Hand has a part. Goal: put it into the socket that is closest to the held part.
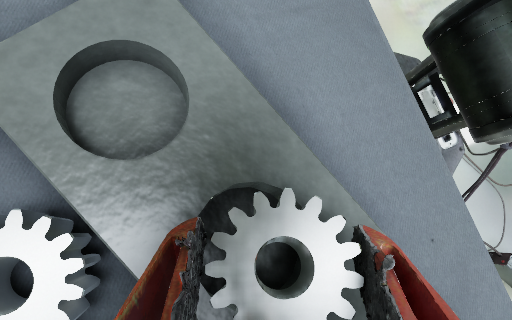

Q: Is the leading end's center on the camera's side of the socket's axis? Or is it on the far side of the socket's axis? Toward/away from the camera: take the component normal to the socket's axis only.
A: Far side
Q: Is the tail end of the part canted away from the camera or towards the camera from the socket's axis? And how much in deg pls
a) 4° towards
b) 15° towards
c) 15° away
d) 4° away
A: b
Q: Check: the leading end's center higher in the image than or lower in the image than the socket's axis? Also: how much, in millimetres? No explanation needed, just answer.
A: Lower, 5.4 mm
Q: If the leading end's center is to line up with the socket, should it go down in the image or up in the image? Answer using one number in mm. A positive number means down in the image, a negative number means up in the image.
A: -5.4
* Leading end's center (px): x=278, y=265
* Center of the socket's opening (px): x=255, y=244
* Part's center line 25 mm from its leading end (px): x=284, y=266
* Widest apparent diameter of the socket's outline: 131 px
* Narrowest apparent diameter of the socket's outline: 123 px
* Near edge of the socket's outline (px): x=191, y=232
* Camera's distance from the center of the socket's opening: 12.3 cm
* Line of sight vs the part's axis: 4°
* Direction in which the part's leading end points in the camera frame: [0.00, 0.28, 0.96]
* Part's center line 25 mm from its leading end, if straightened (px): x=307, y=273
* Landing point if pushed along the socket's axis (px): x=271, y=263
